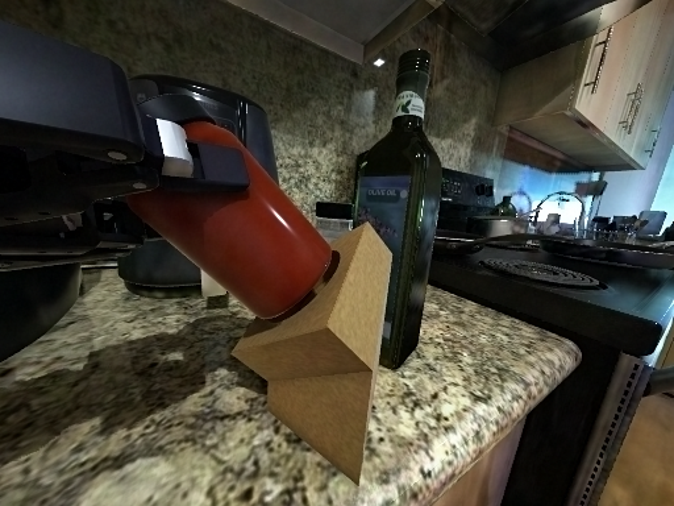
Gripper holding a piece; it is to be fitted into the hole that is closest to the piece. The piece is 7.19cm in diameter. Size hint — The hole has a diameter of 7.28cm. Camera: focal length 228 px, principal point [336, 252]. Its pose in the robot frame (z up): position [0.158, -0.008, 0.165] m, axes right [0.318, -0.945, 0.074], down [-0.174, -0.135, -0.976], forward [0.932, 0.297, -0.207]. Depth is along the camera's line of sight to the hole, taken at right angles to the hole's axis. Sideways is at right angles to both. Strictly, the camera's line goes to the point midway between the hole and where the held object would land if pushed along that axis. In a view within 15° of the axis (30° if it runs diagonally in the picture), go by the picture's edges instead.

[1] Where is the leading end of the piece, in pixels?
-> [297, 281]

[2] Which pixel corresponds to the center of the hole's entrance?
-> [303, 283]

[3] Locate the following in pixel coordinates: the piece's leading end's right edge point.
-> [329, 249]

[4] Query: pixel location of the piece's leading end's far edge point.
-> [288, 272]

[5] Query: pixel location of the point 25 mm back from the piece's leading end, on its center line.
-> [273, 257]

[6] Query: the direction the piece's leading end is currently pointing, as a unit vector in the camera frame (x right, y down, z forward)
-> [0.61, 0.71, 0.34]

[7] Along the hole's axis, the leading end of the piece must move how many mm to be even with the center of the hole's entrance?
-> 6 mm

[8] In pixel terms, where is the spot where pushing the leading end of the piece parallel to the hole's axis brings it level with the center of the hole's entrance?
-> [302, 286]

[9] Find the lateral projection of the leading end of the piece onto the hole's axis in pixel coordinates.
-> [298, 278]

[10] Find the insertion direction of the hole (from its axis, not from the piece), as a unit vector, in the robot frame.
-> [0.37, -0.58, -0.72]

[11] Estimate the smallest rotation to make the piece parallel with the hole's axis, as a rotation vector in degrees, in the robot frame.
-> [0, 1, -1]

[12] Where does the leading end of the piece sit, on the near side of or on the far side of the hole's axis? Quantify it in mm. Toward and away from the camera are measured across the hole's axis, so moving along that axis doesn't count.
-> Hard to tell from this view: probably between 11 mm to the near side and 2 mm to the far side. I'd look again from closer, or from another side.

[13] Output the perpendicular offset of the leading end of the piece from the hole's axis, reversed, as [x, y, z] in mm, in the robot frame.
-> [4.4, 1.5, 1.1]

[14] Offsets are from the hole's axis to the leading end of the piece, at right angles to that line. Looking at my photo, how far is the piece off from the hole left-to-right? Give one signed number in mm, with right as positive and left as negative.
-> -2 mm

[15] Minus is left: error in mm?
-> -2 mm
